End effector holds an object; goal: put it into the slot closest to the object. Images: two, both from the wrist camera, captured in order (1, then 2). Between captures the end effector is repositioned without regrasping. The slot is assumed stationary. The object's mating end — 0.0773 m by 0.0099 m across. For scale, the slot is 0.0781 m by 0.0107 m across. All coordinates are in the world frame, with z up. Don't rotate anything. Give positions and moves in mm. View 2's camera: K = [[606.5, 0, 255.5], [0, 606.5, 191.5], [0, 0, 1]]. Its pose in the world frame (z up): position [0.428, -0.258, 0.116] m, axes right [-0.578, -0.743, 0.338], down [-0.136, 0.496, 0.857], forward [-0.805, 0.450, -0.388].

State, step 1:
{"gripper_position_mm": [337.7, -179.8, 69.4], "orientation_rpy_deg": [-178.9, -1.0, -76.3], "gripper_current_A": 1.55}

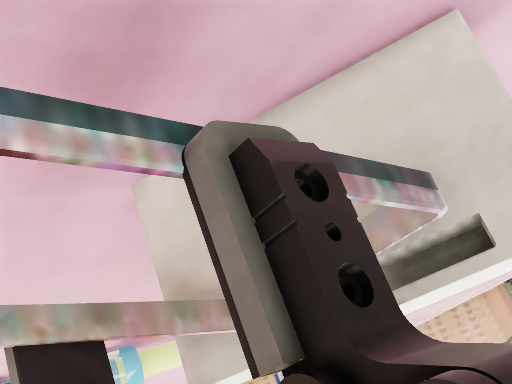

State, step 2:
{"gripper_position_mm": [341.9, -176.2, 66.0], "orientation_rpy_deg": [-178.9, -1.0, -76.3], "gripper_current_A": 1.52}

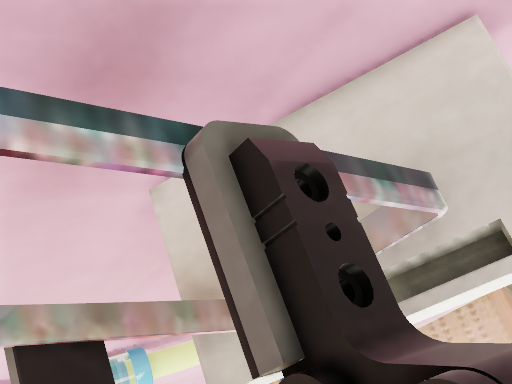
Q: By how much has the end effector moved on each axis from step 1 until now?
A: [4.2, 3.6, -3.4]
